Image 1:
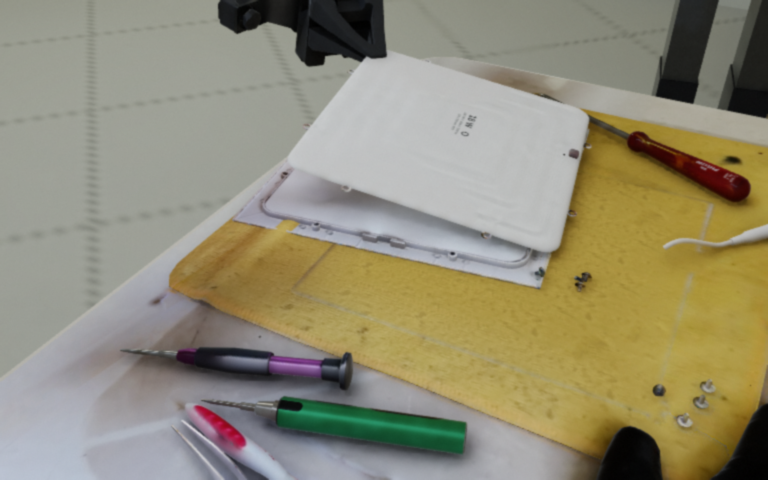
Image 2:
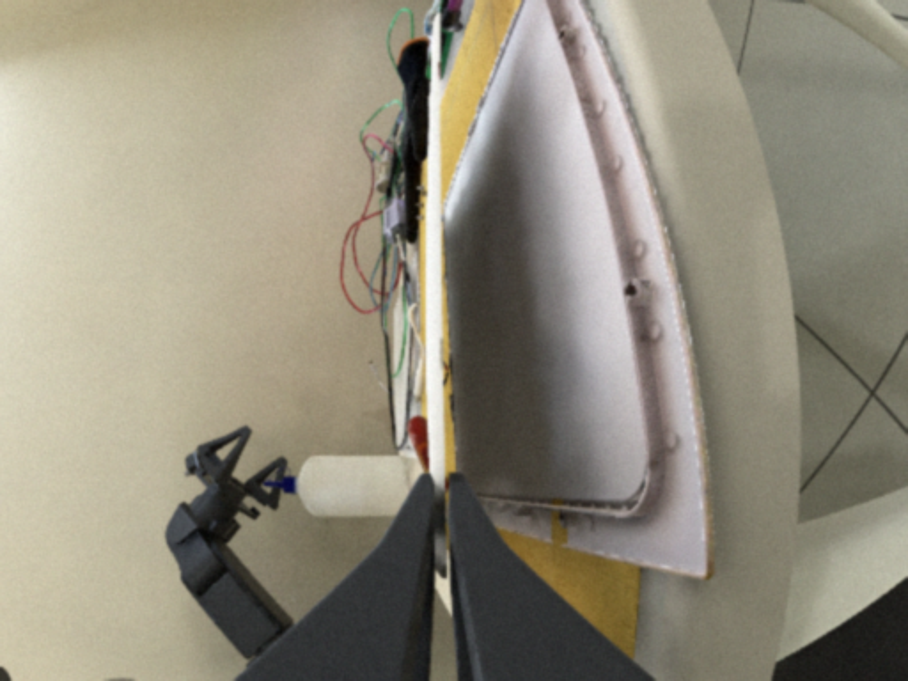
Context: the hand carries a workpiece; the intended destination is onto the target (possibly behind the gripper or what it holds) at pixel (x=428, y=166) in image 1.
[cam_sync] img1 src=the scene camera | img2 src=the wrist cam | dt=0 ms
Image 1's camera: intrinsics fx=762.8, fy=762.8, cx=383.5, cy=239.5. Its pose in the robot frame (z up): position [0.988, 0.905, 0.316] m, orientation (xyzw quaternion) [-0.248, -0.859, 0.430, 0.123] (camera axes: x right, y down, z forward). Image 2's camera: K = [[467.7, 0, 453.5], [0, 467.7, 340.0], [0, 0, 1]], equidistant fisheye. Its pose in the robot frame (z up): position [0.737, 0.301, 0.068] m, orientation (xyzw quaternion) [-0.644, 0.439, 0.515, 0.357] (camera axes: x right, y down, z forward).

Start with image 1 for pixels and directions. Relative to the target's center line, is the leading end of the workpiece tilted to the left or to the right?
left

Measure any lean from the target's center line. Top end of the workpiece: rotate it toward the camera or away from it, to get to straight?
Away

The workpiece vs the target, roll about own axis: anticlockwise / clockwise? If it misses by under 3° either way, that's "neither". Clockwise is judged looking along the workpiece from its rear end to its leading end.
neither

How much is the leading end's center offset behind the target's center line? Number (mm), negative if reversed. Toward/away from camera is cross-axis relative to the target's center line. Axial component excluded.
+10

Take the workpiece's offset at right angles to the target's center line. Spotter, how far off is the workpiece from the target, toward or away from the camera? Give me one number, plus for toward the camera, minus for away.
-10 mm

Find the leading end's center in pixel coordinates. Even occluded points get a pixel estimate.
(452, 137)

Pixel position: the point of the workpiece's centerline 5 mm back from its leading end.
(453, 132)

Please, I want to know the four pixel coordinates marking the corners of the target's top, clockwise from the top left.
(352, 92), (581, 128), (536, 274), (246, 212)

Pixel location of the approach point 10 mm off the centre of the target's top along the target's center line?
(428, 155)

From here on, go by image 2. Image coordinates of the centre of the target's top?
(491, 280)

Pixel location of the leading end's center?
(440, 319)

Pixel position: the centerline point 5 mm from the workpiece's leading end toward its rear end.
(429, 319)

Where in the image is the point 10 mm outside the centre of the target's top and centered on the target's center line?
(469, 279)

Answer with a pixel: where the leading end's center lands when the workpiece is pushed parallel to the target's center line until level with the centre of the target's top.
(485, 320)

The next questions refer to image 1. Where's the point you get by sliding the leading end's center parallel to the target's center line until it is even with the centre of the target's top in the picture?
(450, 161)

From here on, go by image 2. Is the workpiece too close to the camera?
No.

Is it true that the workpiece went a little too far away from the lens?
Yes

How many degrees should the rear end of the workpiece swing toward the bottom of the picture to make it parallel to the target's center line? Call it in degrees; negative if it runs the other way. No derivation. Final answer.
-2

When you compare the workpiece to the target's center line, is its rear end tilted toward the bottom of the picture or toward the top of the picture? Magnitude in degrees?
down, 2°
